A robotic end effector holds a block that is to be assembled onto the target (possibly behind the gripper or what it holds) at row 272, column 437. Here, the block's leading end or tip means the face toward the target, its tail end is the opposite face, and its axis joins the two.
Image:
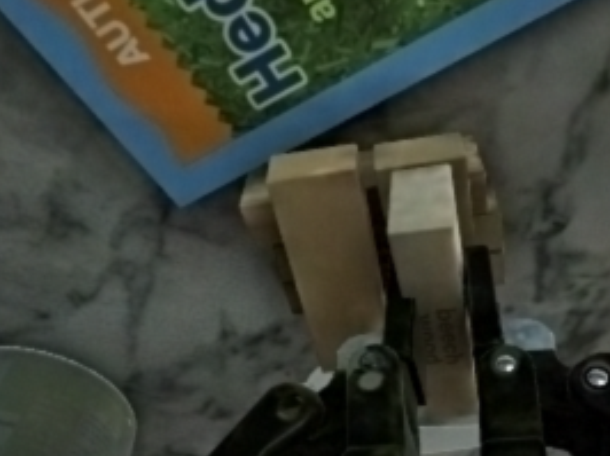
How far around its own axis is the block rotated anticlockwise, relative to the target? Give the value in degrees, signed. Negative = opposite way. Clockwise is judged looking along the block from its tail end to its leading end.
1

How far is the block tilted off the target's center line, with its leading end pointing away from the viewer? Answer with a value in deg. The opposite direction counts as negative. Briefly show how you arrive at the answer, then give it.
Leading end at (438, 274)
20 mm back along its center line: (439, 323)
If it were straight, that would be at (446, 318)
The difference has a component of 4.2 px away from the viewer
At about 2.75 px/mm, that's 4.2 / 2.75 = 1.5 mm
Its tail end leans asin(1.5 / 20) = 4° that way, so its leading end points toward the viewer
Final answer: -4

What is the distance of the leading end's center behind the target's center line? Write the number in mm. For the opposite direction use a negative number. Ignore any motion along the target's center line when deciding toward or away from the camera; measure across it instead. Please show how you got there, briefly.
Leading end at (438, 274), target at (437, 272)
Gap along the axis ≈ 6.7 mm
Pushed straight on, it lands at (436, 260)
Its miss has a component of 11.7 px toward the viewer
Scale that way ≈ 2.62 px/mm
Offset = 11.7 / 2.62 = 4.5 mm
Final answer: -4.5

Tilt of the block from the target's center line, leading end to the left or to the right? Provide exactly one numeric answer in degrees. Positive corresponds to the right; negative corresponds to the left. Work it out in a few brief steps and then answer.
Leading end at (438, 274)
20 mm back along its center line: (439, 323)
If it were straight, that would be at (446, 318)
The difference has a component of 8.5 px to the left
At about 3.7 px/mm, that's 8.5 / 3.7 = 2.3 mm
Its tail end leans asin(2.3 / 20) = 7° that way, so its leading end points to the right
Final answer: 7
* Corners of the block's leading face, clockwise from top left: (390, 169), (450, 162), (475, 352), (430, 356)
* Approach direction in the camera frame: [-0.10, -0.64, 0.77]
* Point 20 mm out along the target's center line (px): (444, 315)
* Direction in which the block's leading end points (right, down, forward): [0.00, -0.71, 0.71]
